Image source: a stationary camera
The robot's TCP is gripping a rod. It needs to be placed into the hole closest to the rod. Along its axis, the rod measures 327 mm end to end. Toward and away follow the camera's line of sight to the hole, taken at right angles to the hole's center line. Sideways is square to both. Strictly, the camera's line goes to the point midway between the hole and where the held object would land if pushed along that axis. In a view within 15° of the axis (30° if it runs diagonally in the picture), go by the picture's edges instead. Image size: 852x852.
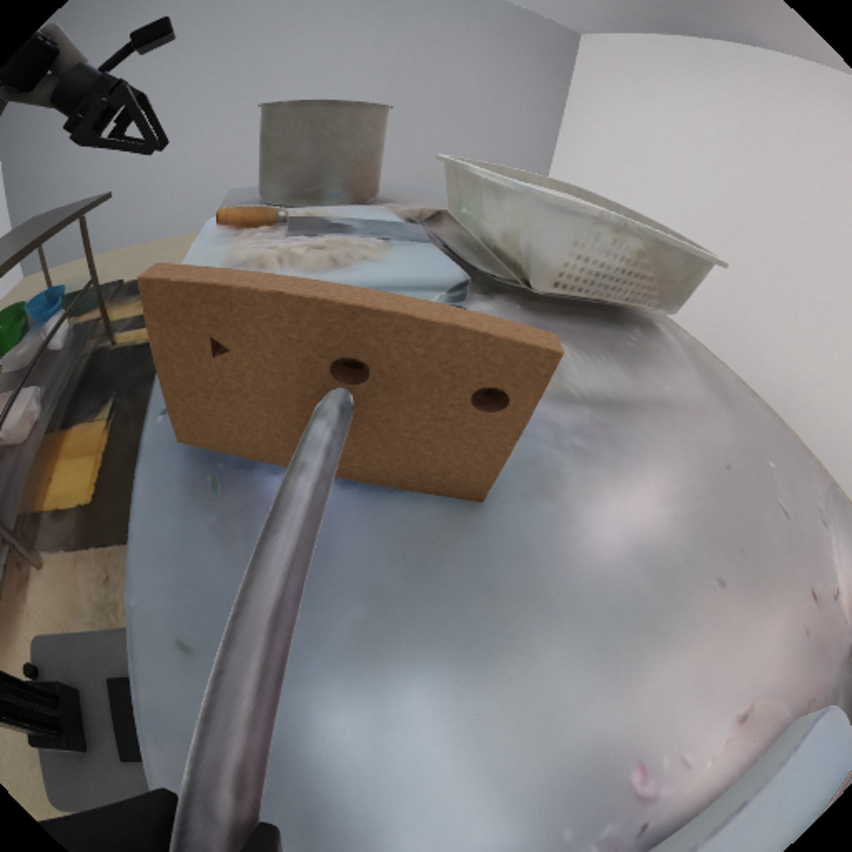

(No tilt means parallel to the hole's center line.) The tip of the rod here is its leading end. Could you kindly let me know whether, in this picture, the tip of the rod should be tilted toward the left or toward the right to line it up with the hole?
The tip should be tilted toward the left.
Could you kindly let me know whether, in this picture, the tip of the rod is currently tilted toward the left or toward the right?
The tip is tilted toward the right.
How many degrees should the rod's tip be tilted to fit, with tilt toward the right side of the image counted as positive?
-2°
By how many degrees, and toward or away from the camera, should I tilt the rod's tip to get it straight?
7 degrees, toward the camera.
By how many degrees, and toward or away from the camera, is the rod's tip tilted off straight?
7 degrees, away from the camera.
